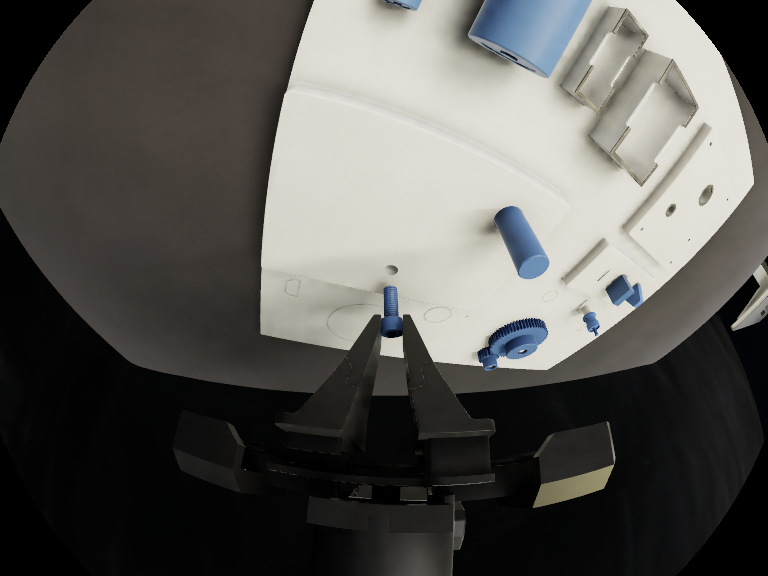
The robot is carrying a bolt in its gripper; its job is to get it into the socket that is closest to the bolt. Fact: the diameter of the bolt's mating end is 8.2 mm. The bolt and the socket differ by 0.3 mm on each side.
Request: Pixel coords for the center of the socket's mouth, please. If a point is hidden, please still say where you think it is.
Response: (390, 270)

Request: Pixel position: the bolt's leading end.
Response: (390, 289)

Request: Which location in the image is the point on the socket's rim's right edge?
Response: (397, 270)

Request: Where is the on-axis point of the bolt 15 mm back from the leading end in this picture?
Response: (391, 312)

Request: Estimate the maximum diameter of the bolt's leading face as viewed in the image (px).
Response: 14

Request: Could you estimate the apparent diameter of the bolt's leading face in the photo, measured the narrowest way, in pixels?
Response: 7

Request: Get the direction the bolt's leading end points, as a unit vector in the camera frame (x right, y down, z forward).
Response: [-0.02, -0.85, 0.53]

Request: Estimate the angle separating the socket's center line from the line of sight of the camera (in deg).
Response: 48

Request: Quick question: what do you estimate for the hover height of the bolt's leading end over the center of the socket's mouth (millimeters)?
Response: 7.9

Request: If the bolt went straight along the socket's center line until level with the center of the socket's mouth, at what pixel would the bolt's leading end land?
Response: (389, 279)

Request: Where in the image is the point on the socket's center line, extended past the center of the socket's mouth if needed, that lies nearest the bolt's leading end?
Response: (390, 280)

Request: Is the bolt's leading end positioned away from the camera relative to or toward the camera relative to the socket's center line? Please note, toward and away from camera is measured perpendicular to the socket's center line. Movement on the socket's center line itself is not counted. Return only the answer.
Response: Away

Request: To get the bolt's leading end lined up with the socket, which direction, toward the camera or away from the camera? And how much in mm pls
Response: 7.6 mm toward

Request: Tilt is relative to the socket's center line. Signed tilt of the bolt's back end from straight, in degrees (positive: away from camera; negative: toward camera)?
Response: +7°

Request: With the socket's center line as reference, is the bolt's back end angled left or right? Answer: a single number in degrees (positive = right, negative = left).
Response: -1
